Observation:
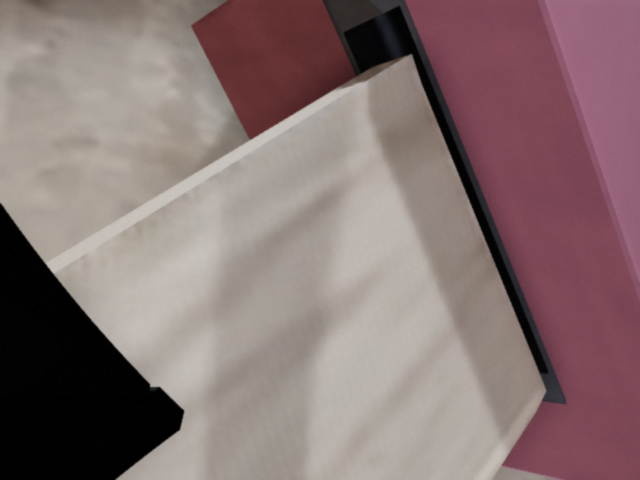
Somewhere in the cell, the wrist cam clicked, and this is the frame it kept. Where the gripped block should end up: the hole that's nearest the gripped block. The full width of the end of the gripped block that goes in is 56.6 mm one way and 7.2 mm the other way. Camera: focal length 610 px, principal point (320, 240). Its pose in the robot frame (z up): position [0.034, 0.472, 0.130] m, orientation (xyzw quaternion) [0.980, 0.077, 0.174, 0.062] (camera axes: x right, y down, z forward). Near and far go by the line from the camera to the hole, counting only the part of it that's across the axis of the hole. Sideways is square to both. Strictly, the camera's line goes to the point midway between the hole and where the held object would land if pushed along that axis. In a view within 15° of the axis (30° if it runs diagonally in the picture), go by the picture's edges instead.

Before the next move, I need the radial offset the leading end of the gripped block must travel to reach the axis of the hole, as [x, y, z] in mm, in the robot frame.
[-3.0, 2.2, -2.2]
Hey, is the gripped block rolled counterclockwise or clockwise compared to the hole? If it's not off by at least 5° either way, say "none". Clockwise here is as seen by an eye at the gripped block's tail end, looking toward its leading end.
none
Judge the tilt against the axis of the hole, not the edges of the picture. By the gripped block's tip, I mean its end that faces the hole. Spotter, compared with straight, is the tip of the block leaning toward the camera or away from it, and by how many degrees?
Toward the camera, 3°
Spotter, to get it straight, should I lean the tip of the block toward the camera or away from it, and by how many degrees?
Away from the camera, 3°
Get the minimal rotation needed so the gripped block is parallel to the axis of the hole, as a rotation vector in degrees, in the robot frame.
[-2, 2, 0]
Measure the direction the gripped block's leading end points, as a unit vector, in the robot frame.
[0.73, 0.57, -0.38]
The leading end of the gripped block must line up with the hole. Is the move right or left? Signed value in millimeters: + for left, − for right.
4
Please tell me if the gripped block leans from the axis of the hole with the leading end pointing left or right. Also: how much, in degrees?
Right, 1°
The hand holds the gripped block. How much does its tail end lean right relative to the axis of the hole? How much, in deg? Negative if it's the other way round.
-1
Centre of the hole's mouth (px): (451, 212)
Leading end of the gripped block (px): (466, 239)
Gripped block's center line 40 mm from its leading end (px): (278, 430)
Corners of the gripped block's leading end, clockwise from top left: (373, 66), (412, 52), (547, 390), (507, 384)
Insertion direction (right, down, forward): [0.62, -0.51, 0.60]
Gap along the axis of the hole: 2 mm
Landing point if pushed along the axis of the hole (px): (473, 231)
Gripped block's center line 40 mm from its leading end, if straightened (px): (288, 431)
